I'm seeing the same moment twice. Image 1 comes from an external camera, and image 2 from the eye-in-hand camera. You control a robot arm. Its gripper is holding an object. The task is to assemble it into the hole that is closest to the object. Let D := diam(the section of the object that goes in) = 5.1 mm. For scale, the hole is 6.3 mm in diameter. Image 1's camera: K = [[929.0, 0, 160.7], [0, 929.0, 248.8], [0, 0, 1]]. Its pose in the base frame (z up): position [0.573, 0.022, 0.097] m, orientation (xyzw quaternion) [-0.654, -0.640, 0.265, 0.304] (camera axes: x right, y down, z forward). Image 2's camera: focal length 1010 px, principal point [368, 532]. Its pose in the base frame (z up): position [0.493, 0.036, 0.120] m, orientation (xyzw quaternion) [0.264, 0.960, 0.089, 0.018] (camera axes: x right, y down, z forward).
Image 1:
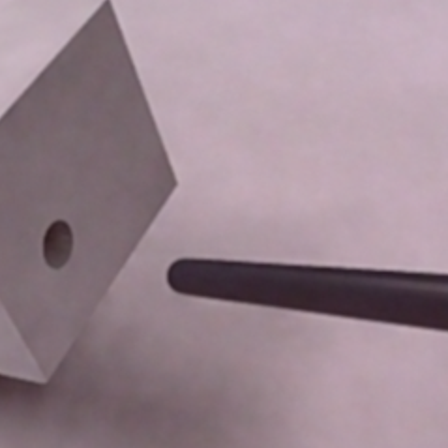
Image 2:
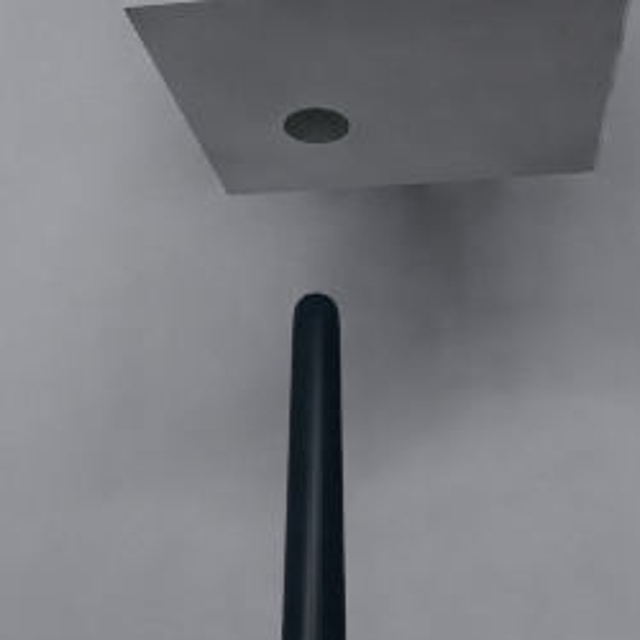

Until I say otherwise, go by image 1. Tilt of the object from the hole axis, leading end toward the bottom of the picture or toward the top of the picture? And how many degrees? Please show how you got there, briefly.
Leading end at [170, 275]
30 mm back along its center line: [421, 300]
If it were straight, that would be at [422, 309]
The difference has a component of 8.8 px toward the top of the picture
At about 9.9 px/mm, that's 8.8 / 9.9 = 0.9 mm
Its back end leans asin(0.9 / 30) = 2° that way, so its leading end points toward the bottom of the picture
Answer: 2° down
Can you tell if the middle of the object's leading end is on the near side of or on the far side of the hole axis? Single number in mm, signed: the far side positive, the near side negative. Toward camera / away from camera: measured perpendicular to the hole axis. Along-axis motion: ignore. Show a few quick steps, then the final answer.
Image 1: leading end at [170, 275], hole at [58, 244]
Image 2: leading end at [316, 295], hole at [316, 126]
Let g be the gap along the axis, d the offset away from image 1's camera, and s the offset downward in image 1
s ≈ 1.9 mm
In image 1 it looks 13.5 mm out along the axis: 0.79 g + 0.61 d - 0.01 s = 13.5
In image 2 it looks 0.0 mm across the axis (right is positive): 0.79 d - 0.62 s = 0.0
Solving: g = 16.0 mm, d = 1.5 mm
Answer: 1.5
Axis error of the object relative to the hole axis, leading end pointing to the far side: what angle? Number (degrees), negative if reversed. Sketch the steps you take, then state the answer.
If it were straight, the object would be seen about 60° from end-on
It's seen about 58° from end-on
Its back end leans 60 - 58 = 2° to the near side, so its leading end points to the far side
Answer: 2
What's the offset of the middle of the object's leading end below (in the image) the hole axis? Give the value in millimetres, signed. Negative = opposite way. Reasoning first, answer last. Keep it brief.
Leading end at [170, 275], hole at [58, 244]
Gap along the axis ≈ 15.8 mm
Pushed straight in, it lands at [63, 260]
Its miss has a component of 15.3 px toward the bottom of the picture
Scale that way ≈ 7.92 px/mm
Offset = 15.3 / 7.92 = 1.9 mm
Answer: 1.9
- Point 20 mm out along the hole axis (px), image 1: [196, 261]
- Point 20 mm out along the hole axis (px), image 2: [316, 329]
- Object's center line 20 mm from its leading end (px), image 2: [315, 500]
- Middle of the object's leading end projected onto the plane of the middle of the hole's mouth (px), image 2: [316, 139]
